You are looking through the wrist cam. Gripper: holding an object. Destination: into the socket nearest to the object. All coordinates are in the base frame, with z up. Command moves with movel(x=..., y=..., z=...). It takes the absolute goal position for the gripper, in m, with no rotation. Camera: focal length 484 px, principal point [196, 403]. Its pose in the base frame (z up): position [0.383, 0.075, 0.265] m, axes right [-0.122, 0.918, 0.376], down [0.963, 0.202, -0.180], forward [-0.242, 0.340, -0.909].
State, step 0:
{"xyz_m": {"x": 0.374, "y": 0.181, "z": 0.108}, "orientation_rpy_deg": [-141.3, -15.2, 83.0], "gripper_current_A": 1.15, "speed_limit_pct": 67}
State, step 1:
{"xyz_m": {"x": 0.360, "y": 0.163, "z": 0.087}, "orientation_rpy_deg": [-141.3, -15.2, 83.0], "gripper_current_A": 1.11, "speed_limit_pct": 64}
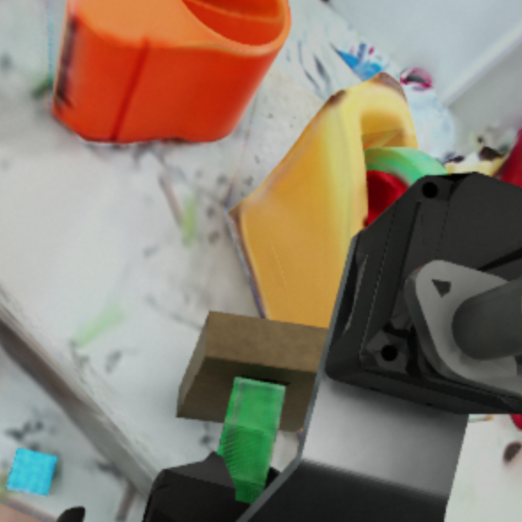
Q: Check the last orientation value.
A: [-141.3, -15.2, 83.0]
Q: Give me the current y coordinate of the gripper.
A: 0.163
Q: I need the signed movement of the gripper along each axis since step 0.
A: {"x": -0.014, "y": -0.018, "z": -0.021}
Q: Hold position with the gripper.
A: movel(x=0.360, y=0.163, z=0.087)
